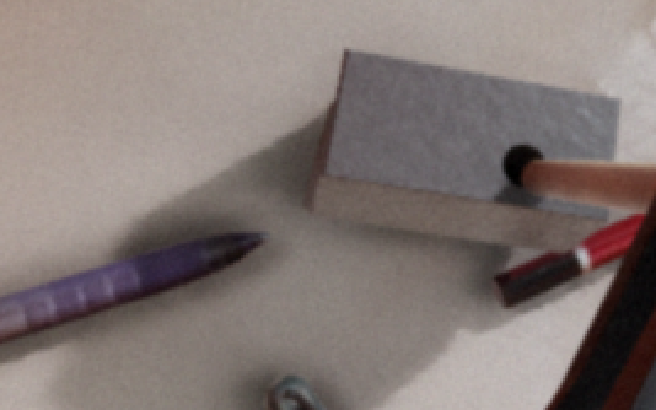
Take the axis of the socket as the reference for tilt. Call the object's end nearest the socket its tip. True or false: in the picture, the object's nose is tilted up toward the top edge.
True

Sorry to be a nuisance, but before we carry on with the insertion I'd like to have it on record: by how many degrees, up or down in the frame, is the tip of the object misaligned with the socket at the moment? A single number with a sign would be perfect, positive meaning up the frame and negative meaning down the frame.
+14°

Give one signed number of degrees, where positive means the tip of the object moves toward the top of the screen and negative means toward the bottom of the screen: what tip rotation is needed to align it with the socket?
-14

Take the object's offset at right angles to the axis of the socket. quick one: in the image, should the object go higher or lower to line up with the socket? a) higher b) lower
a

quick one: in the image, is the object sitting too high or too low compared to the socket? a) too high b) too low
b

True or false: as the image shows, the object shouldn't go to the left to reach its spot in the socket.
False

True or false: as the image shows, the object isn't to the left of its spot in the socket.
True
